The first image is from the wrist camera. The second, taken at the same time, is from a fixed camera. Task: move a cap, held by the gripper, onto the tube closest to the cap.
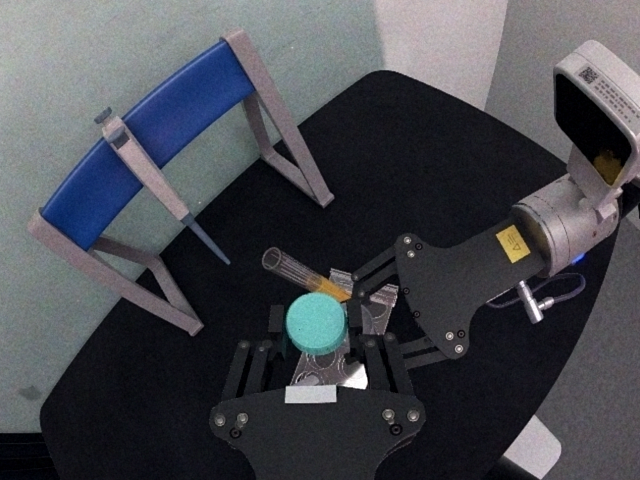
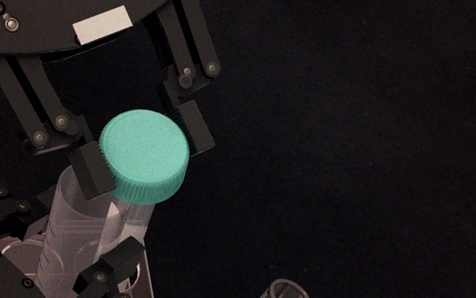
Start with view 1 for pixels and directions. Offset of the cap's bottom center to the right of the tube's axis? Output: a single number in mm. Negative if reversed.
-17.9
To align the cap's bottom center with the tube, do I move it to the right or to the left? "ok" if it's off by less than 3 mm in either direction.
right
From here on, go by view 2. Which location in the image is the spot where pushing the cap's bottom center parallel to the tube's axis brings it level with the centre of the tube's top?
(136, 175)
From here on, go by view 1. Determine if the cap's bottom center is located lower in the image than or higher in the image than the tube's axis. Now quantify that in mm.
lower, 0.9 mm
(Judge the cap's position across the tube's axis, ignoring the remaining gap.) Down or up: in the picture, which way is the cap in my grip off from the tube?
down
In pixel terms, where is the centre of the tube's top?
(349, 325)
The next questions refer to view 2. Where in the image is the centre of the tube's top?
(95, 189)
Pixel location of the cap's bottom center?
(139, 165)
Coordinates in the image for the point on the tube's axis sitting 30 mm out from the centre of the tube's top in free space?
(109, 137)
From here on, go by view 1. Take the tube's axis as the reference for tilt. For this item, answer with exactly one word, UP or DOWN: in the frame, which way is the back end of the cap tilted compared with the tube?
UP
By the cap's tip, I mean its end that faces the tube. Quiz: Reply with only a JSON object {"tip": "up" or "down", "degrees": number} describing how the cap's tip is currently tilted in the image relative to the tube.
{"tip": "down", "degrees": 6.4}
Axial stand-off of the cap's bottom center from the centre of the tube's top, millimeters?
6.0 mm
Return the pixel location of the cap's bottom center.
(317, 326)
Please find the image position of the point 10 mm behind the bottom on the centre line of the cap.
(316, 321)
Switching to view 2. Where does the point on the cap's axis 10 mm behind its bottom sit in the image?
(143, 151)
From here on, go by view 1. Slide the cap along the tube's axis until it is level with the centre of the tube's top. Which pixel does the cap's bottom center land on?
(319, 327)
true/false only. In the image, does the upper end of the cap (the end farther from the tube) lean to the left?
false
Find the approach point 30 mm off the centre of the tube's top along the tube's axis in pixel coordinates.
(343, 316)
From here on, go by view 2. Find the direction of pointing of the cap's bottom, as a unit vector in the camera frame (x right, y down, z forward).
[-0.20, 0.52, 0.83]
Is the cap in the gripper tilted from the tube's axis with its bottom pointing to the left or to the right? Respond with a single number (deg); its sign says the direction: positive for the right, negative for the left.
0.6
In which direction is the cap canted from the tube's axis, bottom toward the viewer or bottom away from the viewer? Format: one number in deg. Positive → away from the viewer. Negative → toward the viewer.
8.9
